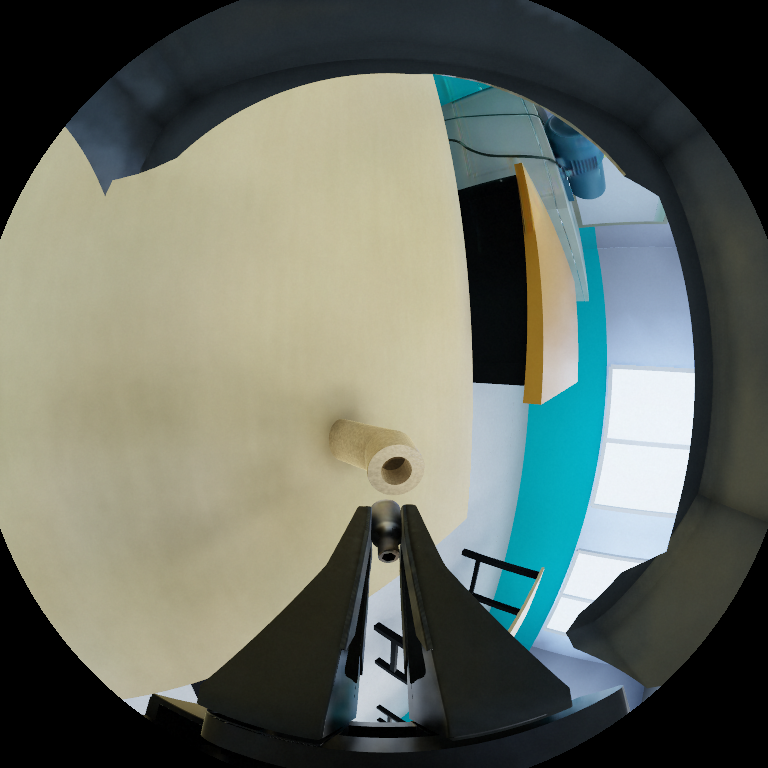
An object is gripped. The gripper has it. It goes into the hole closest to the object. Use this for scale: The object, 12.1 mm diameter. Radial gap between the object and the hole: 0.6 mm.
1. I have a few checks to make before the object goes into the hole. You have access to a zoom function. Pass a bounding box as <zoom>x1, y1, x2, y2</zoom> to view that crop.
<zoom>290, 450, 460, 620</zoom>
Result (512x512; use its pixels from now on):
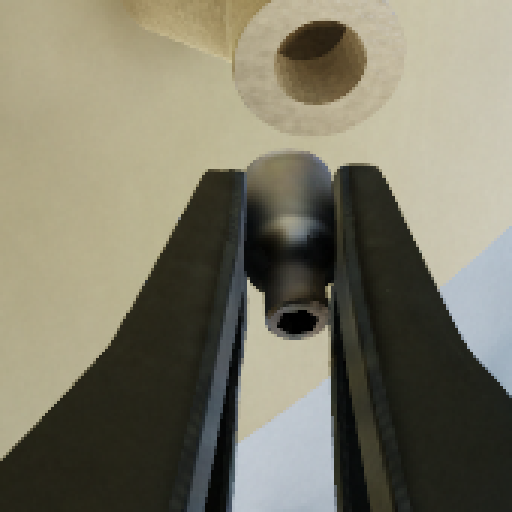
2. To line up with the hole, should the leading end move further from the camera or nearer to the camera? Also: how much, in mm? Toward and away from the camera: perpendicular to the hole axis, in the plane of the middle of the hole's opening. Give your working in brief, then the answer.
Leading end at (285, 181), hole at (320, 63)
Gap along the axis ≈ 14.2 mm
Pushed straight in, it lands at (273, 124)
Its miss has a component of 46.1 px further from the camera
Scale that way ≈ 6.1 px/mm
Offset = 46.1 / 6.1 = 7.6 mm
Answer: nearer, 7.6 mm
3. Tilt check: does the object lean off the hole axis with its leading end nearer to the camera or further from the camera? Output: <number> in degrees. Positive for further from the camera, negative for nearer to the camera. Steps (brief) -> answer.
Leading end at (285, 181)
20 mm back along its center line: (296, 299)
If it were straight, that would be at (309, 284)
The difference has a component of 12.8 px further from the camera
At about 6.48 px/mm, that's 12.8 / 6.48 = 2.0 mm
Its back end leans asin(2.0 / 20) = 6° that way, so its leading end points nearer to the camera
Answer: -6
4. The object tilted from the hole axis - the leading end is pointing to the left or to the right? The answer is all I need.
right
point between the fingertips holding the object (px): (290, 195)
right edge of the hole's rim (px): (367, 50)
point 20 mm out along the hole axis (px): (348, 140)
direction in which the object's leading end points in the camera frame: [-0.05, -0.28, 0.96]
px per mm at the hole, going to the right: 7.3
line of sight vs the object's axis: 42°
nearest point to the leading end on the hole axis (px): (339, 115)
